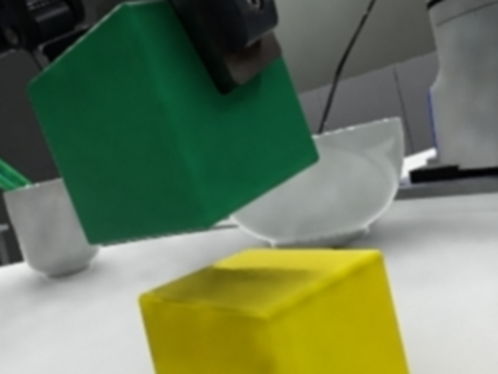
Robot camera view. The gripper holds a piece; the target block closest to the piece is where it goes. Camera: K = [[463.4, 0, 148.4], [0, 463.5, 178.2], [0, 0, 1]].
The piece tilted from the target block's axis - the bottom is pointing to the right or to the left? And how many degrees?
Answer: right, 8 deg

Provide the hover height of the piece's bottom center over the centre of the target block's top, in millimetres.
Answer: 21.3 mm

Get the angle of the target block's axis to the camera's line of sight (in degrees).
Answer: 75 deg

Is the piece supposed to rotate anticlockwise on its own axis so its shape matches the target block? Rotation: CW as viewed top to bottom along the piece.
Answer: no

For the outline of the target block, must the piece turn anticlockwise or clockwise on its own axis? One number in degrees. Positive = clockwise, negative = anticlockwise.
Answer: 5

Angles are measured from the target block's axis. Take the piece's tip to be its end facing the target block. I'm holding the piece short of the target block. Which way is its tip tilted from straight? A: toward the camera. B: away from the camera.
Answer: B

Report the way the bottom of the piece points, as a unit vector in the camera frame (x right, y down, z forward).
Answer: [0.36, 0.93, 0.05]

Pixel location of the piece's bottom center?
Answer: [202, 205]

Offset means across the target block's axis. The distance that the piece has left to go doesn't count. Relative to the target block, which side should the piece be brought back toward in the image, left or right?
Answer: Right

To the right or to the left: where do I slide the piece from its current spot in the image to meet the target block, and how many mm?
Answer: To the right, 9.5 mm

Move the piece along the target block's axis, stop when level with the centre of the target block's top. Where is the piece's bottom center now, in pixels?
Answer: [219, 279]

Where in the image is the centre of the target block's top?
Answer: [253, 272]
